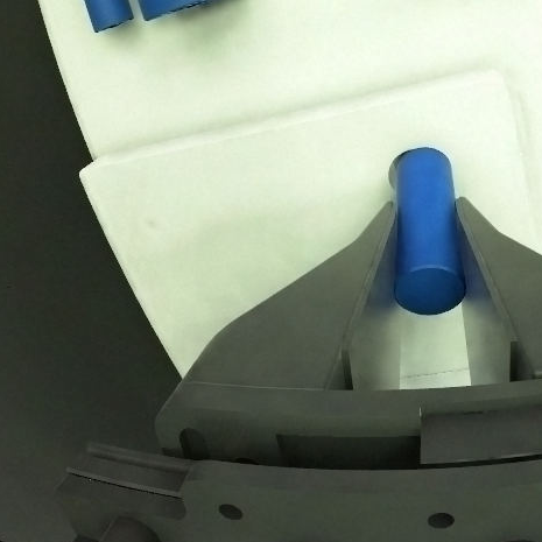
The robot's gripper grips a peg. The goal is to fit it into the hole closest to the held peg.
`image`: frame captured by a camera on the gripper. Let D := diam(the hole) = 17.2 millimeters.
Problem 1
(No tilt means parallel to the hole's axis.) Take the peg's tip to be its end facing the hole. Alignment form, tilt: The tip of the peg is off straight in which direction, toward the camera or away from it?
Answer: The tip is off straight by 8.0° toward the camera.
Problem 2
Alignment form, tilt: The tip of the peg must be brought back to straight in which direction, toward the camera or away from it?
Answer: The tip must be brought back 8.0° away from the camera.
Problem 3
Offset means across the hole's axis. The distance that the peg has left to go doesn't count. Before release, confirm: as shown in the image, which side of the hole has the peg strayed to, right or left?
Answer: Right
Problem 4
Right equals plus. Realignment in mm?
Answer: -1.7 mm
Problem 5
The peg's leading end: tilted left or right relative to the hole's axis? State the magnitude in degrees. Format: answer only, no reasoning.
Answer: 4.1° left
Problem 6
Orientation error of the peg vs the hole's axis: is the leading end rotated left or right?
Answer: Left
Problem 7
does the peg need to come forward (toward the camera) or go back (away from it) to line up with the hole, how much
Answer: back, 4.3 mm
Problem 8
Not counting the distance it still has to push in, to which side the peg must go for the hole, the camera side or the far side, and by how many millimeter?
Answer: To the far side, 4.3 mm.
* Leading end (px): [424, 169]
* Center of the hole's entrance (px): [417, 176]
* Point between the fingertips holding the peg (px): [430, 222]
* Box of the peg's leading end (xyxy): [397, 146, 451, 192]
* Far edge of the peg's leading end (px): [421, 192]
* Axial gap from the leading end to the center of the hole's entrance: 4.2 mm
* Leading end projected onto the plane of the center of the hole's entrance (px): [424, 164]
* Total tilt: 9.0°
